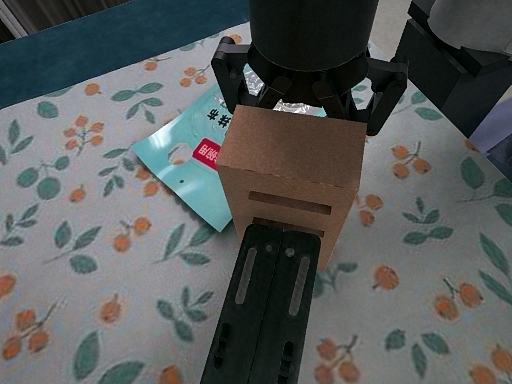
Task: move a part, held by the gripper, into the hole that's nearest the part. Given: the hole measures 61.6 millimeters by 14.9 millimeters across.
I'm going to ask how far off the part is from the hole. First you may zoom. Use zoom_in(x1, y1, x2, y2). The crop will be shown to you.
zoom_in(210, 154, 440, 384)
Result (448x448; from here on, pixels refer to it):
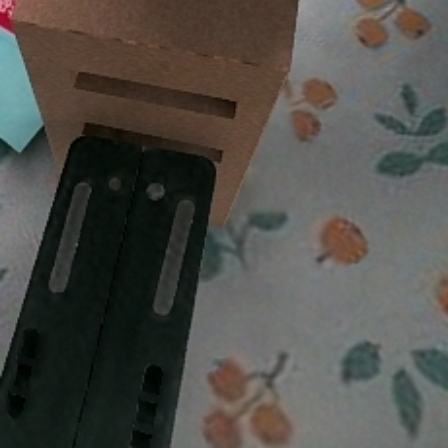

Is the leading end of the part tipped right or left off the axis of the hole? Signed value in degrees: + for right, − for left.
0.2

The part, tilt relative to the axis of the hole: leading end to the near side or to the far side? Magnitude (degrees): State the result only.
2.2° to the far side

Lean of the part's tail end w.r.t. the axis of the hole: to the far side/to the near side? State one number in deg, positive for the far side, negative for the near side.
-2.2

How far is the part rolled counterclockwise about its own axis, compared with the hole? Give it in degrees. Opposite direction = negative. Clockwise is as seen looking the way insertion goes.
4.0

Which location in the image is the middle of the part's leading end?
[145, 152]

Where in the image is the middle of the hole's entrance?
[149, 141]

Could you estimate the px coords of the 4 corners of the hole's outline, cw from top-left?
[78, 120], [224, 150], [220, 163], [81, 134]

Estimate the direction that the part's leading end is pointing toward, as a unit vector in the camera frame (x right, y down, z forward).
[0.25, -0.84, 0.48]

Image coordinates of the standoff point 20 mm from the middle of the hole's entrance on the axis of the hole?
[139, 185]

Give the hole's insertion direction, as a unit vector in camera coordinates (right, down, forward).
[0.25, -0.86, 0.45]

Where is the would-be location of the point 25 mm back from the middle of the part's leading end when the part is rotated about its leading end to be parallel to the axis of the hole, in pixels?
[132, 209]

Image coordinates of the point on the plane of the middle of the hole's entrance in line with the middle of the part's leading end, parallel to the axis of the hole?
[148, 139]

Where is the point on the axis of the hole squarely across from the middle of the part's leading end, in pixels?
[146, 154]

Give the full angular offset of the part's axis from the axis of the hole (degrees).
2.2
